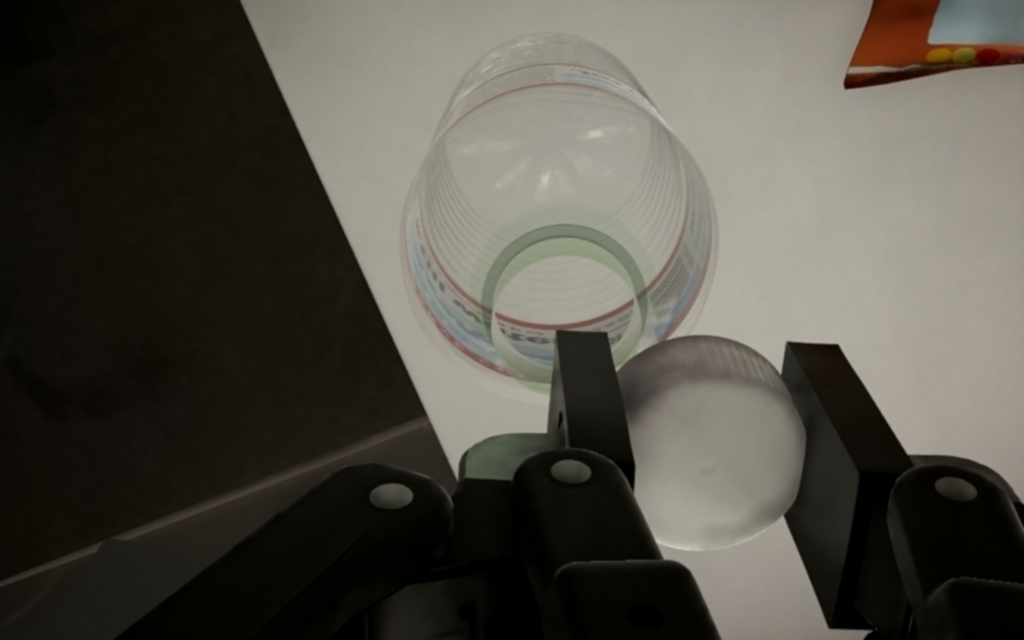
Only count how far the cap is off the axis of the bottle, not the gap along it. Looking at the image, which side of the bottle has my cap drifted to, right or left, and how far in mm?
Right, 15.5 mm
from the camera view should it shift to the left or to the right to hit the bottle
to the left
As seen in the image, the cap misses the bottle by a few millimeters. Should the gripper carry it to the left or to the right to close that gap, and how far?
To the left, 15.5 mm
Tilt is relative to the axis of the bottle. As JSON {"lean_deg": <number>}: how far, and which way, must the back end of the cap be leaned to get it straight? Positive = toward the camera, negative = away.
{"lean_deg": 5}
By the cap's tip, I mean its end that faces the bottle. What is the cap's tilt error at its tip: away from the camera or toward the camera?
The tip is off by 5° toward the camera.
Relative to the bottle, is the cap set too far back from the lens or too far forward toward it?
Too far back from the lens, 7.3 mm.
